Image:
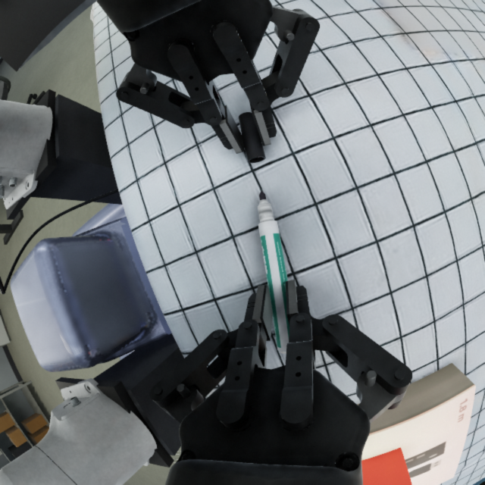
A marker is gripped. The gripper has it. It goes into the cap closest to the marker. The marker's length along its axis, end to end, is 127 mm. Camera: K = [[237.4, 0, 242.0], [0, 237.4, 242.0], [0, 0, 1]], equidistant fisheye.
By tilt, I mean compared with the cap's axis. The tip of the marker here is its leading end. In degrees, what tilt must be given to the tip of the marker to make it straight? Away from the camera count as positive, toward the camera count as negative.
-8.5°

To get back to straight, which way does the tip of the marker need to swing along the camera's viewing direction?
Toward the camera

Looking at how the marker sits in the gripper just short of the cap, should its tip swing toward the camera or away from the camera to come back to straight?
Its tip should swing 8.5° toward the camera.

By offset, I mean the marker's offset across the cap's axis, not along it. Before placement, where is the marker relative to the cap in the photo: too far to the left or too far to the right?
It's too far to the left.
